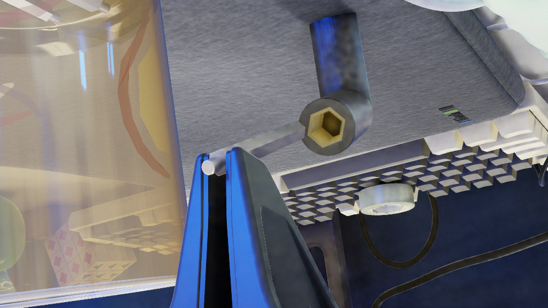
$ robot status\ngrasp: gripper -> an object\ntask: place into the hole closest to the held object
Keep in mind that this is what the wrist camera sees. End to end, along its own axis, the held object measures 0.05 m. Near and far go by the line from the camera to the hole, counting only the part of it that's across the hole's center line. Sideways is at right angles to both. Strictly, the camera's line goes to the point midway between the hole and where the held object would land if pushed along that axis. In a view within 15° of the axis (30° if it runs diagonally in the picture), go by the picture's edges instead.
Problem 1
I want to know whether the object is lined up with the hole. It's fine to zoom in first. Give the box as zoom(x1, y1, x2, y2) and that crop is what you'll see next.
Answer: zoom(240, 50, 390, 200)
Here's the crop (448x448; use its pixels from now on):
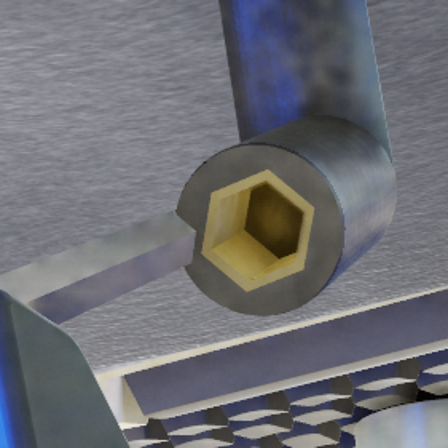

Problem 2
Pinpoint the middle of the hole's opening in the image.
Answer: (257, 231)

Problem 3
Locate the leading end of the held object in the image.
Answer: (168, 241)

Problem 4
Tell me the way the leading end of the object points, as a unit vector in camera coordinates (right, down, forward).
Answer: [0.36, -0.17, 0.92]

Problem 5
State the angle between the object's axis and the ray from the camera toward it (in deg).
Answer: 21°

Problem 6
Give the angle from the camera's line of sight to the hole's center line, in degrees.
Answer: 15°

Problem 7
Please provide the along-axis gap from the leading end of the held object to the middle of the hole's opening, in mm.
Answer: 26.3 mm

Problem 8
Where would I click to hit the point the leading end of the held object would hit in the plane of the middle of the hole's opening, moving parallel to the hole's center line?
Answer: (239, 203)

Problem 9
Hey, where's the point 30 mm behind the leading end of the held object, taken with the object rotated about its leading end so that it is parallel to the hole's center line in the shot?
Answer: (55, 302)

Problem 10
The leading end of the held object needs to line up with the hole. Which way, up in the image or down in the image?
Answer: down

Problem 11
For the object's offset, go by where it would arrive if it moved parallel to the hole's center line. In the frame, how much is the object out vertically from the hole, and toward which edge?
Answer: 3.2 mm, toward the top edge

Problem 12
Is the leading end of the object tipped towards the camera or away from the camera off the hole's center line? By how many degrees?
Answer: towards, 3°

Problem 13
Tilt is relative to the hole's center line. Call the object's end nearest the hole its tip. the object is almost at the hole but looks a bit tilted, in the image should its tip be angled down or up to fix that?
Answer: its tip should be angled up.

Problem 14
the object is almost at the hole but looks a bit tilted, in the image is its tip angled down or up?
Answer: its tip is angled down.
